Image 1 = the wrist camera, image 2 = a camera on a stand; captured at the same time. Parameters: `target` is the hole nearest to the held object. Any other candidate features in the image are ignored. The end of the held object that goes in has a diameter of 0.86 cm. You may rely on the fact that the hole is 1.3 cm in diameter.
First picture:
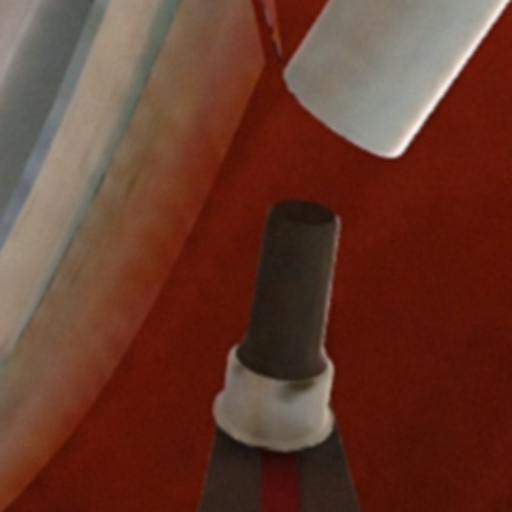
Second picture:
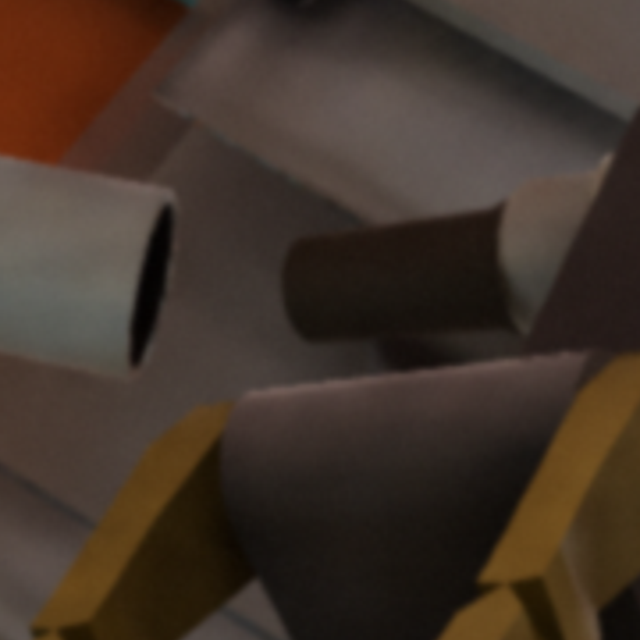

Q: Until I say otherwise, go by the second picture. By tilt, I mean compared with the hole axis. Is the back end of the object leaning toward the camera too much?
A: Yes
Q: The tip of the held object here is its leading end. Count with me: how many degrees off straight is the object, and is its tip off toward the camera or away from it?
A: 18 degrees, away from the camera.
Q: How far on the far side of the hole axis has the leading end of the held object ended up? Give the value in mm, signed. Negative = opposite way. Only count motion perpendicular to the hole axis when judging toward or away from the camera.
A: -1.6
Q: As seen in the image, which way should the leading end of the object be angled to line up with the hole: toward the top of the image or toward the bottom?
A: top
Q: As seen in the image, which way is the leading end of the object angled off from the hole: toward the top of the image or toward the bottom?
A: bottom
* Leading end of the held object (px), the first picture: [304, 212]
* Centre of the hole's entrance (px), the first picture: [342, 113]
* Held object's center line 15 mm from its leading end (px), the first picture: [286, 330]
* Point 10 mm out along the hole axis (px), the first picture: [292, 189]
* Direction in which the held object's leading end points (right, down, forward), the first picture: [0.15, -0.84, -0.53]
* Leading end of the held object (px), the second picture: [301, 291]
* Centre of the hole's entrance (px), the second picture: [152, 286]
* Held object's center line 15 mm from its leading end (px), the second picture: [482, 271]
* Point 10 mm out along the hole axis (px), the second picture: [278, 312]
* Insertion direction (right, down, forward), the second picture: [-0.97, -0.20, 0.12]
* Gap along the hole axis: 11.7 mm
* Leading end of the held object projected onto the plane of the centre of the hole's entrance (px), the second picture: [153, 260]
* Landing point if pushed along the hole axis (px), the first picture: [362, 125]
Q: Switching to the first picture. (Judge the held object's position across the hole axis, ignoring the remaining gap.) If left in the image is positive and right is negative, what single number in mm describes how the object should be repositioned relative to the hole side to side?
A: +2.4 mm
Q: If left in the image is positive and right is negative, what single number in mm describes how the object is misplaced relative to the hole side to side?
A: -2.4 mm
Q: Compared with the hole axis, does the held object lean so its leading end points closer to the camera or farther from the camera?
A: Closer
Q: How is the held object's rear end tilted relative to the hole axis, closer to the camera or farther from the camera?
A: Farther
